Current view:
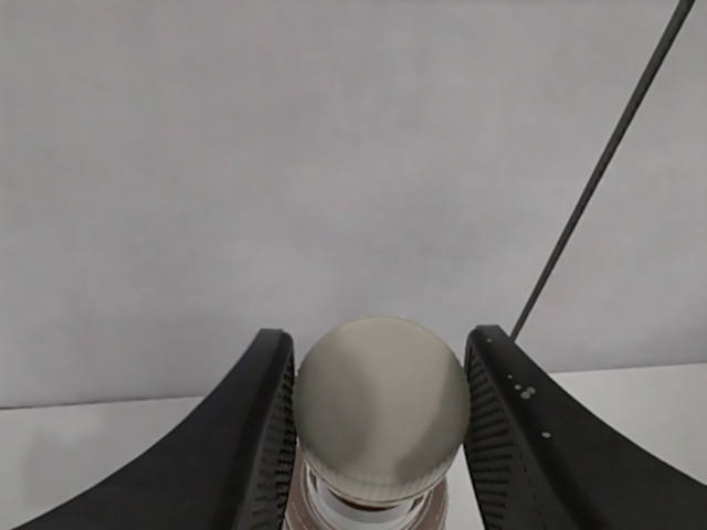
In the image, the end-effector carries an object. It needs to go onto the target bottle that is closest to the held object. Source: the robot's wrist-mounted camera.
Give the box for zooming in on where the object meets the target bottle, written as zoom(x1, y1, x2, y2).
zoom(240, 240, 530, 530)
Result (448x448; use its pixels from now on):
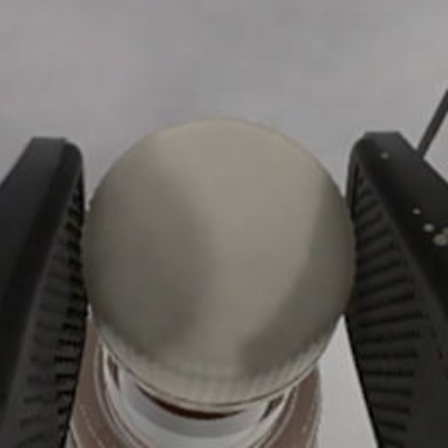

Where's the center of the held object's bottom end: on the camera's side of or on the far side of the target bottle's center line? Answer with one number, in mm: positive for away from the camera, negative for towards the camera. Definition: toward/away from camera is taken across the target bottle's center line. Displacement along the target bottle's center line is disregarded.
5.7

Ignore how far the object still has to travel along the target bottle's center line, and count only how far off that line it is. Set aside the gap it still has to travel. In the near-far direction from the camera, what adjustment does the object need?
Move it nearer the camera.

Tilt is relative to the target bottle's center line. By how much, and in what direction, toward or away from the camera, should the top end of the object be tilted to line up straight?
2° away from the camera

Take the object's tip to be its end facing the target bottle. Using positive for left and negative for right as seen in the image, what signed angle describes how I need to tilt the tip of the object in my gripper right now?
2°

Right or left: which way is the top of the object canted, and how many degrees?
Left, 2 degrees
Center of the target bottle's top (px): [203, 331]
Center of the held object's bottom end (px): [214, 279]
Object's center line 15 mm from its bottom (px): [218, 238]
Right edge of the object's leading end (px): [340, 305]
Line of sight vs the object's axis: 18°
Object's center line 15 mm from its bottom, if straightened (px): [223, 233]
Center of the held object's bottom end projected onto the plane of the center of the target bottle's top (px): [212, 288]
